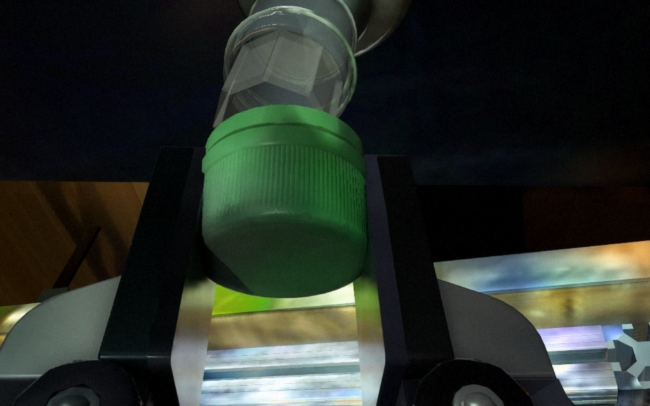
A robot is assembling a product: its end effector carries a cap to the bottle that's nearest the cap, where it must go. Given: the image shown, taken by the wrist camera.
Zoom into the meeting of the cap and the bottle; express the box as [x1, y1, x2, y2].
[110, 10, 430, 330]
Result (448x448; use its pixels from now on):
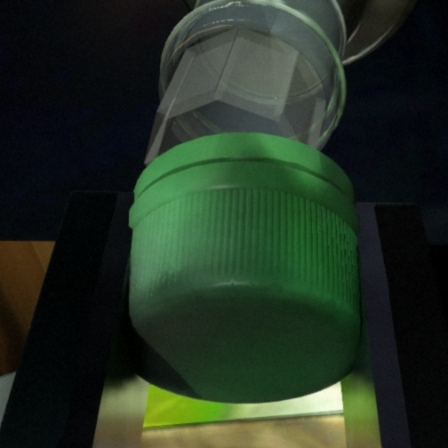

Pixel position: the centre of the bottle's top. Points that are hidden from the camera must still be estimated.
[227, 164]

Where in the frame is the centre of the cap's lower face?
[245, 208]

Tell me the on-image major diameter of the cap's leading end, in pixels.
224 px

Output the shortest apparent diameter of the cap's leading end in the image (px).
138 px

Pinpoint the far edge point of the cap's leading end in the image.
[222, 268]

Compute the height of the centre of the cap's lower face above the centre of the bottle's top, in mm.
8.2 mm

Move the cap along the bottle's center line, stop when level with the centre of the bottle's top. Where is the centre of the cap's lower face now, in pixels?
[257, 165]

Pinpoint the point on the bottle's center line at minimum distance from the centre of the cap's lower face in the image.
[213, 207]

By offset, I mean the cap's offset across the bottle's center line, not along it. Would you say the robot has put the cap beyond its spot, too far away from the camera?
No

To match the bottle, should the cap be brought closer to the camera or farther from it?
Farther

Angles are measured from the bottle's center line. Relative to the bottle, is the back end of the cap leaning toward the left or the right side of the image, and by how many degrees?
Toward the right side, 11.7 degrees

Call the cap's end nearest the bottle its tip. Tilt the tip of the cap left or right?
Right

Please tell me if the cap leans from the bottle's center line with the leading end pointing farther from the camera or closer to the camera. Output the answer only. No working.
closer
